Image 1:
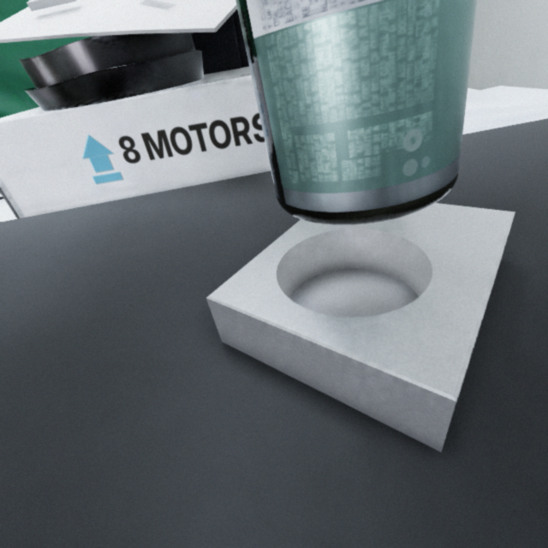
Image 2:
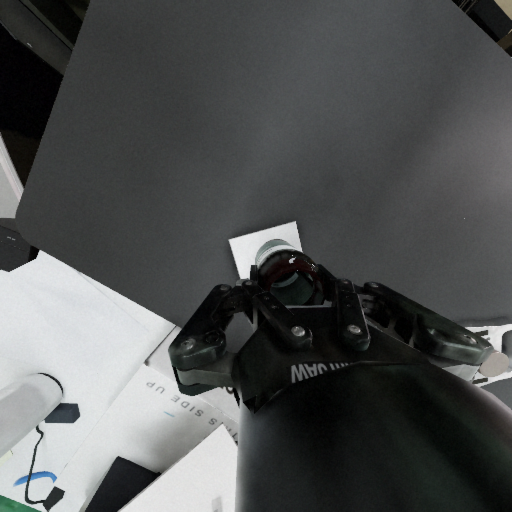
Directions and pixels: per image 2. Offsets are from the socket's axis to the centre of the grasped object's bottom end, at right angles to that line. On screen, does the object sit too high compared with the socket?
Yes
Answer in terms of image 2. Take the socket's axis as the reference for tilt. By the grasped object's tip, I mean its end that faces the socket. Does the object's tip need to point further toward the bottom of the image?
Yes
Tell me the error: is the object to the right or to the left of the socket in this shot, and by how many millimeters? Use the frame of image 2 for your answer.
To the left, 5.4 millimeters
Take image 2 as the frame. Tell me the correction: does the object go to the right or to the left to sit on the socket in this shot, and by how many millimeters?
To the right, 5.4 millimeters
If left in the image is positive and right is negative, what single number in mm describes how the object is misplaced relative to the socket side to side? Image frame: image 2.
+5.4 mm
